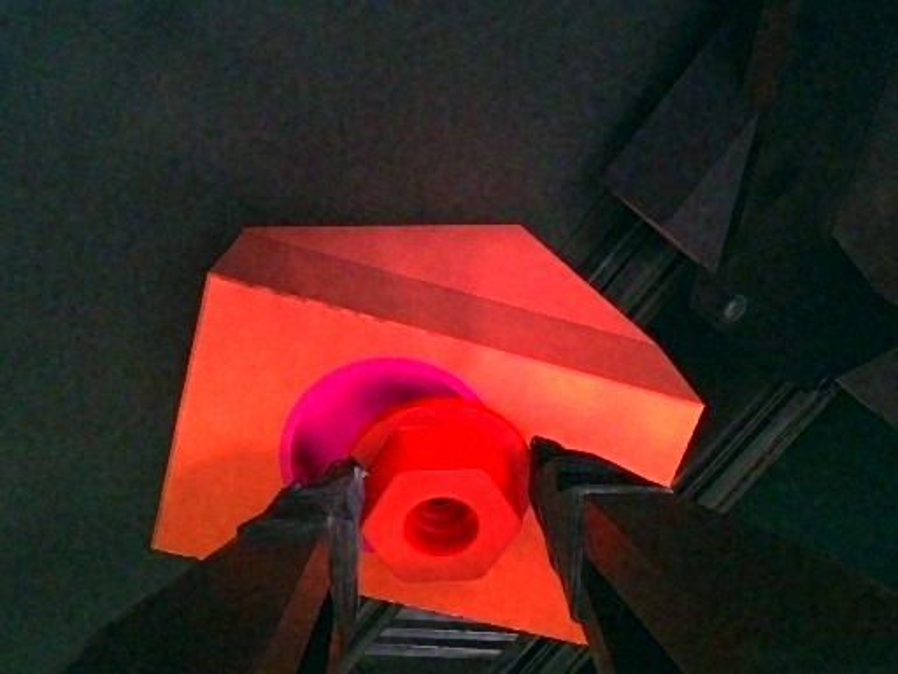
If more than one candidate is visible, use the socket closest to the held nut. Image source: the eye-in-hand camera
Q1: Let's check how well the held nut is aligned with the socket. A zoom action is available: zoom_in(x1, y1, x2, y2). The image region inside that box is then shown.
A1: zoom_in(180, 114, 740, 674)
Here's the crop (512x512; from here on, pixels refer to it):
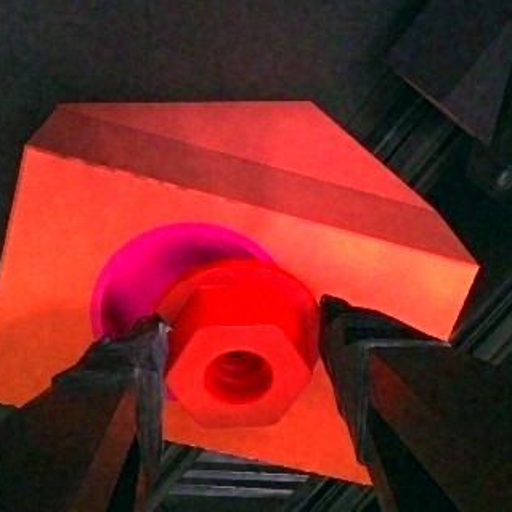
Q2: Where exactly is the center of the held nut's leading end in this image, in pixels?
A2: (235, 331)
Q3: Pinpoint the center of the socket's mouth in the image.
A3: (191, 316)
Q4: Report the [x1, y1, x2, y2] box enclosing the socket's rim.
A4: [100, 232, 281, 393]
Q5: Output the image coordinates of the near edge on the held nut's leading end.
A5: (237, 257)
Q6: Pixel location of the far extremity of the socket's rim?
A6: (191, 393)
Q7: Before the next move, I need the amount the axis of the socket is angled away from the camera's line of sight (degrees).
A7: 28 deg
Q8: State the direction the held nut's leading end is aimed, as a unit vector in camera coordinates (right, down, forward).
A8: [-0.05, -0.48, 0.88]
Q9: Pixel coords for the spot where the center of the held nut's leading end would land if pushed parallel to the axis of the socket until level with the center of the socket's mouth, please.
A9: (234, 304)
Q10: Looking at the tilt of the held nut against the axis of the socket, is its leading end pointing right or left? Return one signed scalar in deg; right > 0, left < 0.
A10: -1
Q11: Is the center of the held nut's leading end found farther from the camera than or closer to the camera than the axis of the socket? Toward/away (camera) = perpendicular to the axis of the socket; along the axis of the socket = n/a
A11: closer
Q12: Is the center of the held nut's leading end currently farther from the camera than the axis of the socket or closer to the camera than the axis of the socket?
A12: closer
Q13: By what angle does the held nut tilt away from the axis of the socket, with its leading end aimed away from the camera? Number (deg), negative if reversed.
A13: -9
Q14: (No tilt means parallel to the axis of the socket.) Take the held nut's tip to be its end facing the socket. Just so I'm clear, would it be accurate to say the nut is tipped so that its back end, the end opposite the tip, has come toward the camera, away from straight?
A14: No
